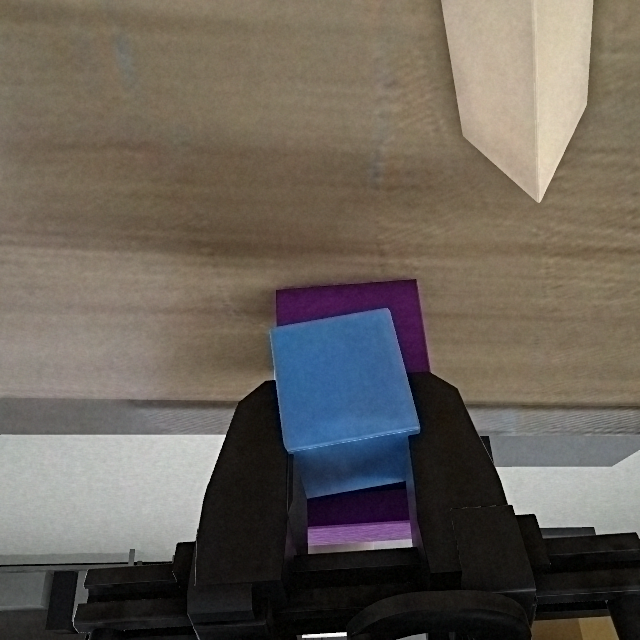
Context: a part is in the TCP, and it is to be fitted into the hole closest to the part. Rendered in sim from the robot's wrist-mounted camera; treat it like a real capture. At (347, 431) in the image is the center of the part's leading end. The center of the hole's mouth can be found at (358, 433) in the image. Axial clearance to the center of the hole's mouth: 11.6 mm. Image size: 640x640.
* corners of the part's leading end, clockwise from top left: (285, 387), (389, 369), (416, 480), (300, 500)
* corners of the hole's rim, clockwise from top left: (303, 383), (404, 376), (419, 488), (307, 495)
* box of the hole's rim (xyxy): [303, 376, 419, 495]
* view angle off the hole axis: 20°
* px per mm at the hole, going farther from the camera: 3.6
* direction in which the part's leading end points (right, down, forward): [0.09, 0.56, 0.82]
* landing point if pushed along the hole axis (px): (348, 447)
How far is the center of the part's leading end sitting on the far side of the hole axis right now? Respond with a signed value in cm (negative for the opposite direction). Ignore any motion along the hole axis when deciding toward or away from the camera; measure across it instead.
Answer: -0.4
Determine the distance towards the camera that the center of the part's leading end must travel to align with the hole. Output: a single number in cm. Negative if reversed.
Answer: -0.4
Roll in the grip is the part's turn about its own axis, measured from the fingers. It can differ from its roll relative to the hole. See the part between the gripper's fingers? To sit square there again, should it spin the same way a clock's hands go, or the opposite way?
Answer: It should spin the same way as a clock's hands, by 6°.
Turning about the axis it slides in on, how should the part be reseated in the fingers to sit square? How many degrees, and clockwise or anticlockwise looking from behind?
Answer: 6 degrees clockwise
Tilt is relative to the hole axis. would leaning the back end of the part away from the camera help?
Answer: no
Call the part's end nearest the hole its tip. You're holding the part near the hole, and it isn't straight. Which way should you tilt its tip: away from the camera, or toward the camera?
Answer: away
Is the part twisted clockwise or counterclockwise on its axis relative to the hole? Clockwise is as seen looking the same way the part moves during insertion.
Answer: counterclockwise
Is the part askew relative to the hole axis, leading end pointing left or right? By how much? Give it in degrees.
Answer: right, 1°
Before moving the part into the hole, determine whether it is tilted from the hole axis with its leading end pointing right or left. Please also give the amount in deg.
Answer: right, 1°
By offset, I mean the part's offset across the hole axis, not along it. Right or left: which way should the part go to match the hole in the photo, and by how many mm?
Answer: Right, 3 mm
